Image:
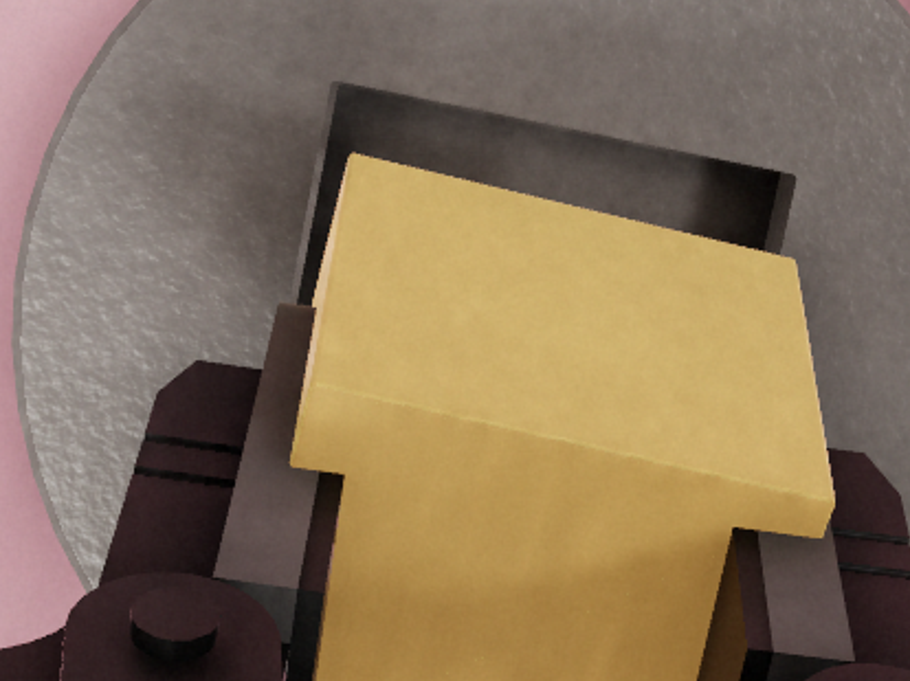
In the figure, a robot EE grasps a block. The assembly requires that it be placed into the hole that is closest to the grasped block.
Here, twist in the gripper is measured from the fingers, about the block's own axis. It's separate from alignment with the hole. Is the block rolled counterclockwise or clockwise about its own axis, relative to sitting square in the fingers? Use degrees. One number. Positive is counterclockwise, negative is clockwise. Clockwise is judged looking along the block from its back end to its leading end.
-6
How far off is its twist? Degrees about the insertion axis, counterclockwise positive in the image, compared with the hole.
-3
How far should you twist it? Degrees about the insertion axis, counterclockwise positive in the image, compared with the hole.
+3
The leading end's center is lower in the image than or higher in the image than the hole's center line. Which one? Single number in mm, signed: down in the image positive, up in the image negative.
0.1
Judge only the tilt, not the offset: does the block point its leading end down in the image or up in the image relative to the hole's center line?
up
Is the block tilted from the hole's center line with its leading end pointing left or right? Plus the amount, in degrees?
right, 1°
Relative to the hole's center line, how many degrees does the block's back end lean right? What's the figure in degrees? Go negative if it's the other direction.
-1
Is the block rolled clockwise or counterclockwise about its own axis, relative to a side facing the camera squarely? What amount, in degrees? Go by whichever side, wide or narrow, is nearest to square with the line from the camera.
clockwise, 13°
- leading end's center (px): (521,386)
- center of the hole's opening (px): (520,347)
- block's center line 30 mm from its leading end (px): (514,616)
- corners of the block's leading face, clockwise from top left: (350,150), (796,258), (675,598), (261,506)
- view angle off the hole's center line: 9°
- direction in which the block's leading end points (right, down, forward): [0.00, -0.51, 0.86]
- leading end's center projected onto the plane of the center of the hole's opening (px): (520,348)
